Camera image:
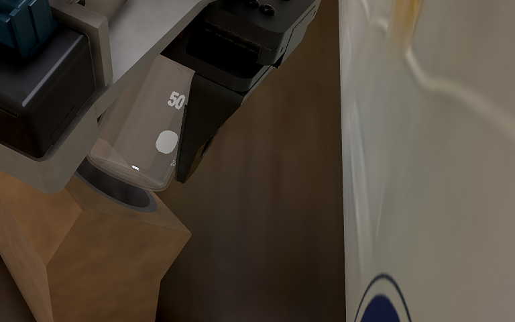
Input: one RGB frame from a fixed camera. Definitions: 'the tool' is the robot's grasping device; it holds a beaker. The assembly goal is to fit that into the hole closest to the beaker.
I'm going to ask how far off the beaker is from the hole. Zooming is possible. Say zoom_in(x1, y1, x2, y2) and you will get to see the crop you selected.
zoom_in(0, 10, 270, 280)
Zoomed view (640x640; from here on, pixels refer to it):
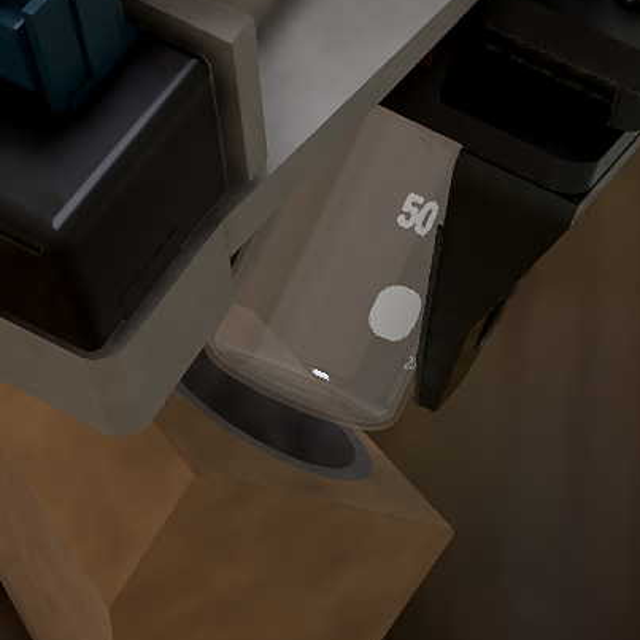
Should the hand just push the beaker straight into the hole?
No. Swing the beaker's rear end 8° right and 7° closer to the camera, pivoting on its leading end. Shift the beaker 3.8 mm left and 1.4 mm farther from the camera. Then guide it straight in.
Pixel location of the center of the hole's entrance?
(264, 404)
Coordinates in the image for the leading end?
(294, 392)
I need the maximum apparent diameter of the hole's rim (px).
217
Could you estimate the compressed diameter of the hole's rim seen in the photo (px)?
65
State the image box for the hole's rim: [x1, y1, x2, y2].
[167, 342, 355, 468]
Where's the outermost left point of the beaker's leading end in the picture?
(202, 352)
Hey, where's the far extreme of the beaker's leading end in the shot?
(303, 380)
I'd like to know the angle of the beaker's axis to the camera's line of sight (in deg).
81
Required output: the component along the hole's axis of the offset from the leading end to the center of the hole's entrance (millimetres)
5.7
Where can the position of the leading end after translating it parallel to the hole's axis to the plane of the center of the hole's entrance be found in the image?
(279, 416)
